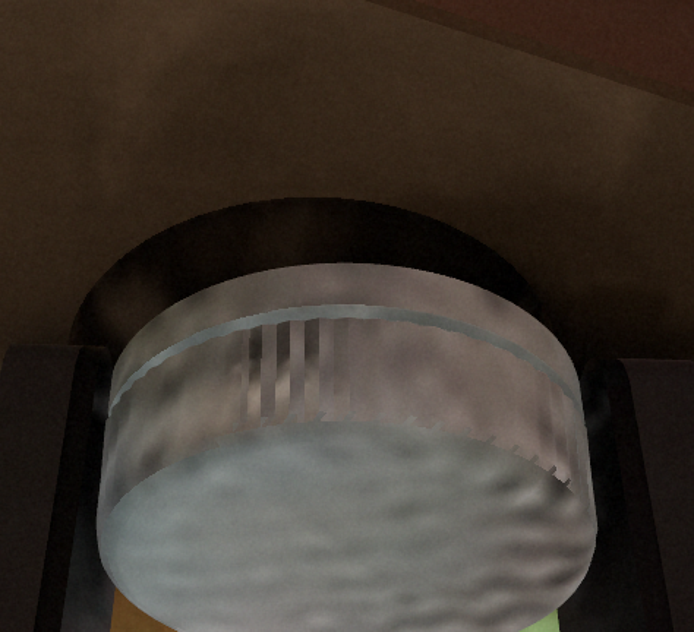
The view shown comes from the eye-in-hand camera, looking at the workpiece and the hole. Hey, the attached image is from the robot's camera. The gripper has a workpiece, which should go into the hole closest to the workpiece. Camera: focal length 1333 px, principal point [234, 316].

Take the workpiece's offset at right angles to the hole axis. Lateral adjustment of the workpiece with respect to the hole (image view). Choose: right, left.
Left
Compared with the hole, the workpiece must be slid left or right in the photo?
Left
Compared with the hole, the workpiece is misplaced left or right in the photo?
Right
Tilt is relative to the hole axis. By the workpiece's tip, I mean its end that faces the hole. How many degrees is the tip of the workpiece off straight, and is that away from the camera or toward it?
6°, toward the camera
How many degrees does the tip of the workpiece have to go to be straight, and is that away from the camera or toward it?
6°, away from the camera
